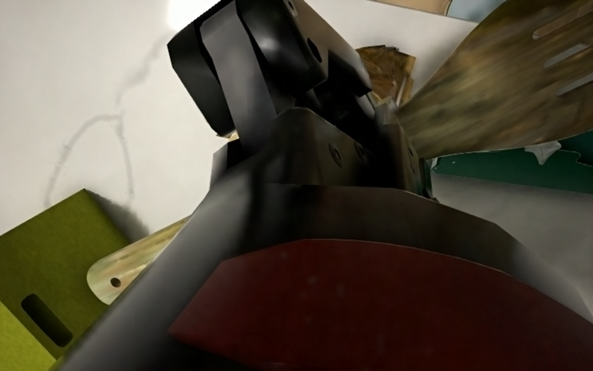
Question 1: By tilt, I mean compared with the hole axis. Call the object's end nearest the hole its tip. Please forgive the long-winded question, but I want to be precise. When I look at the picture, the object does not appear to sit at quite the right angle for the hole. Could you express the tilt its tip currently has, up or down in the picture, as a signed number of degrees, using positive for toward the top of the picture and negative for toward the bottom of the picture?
+4.7°

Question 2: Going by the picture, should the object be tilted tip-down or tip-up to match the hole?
tip-down

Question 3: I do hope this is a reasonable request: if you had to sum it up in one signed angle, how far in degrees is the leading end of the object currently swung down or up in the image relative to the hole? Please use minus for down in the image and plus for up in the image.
+4.7°

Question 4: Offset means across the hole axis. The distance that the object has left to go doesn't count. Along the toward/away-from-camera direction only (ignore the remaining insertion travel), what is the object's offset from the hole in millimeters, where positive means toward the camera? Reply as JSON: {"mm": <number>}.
{"mm": -21.6}

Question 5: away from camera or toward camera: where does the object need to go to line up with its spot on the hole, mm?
toward camera, 21.6 mm

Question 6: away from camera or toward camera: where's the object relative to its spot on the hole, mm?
away from camera, 21.6 mm
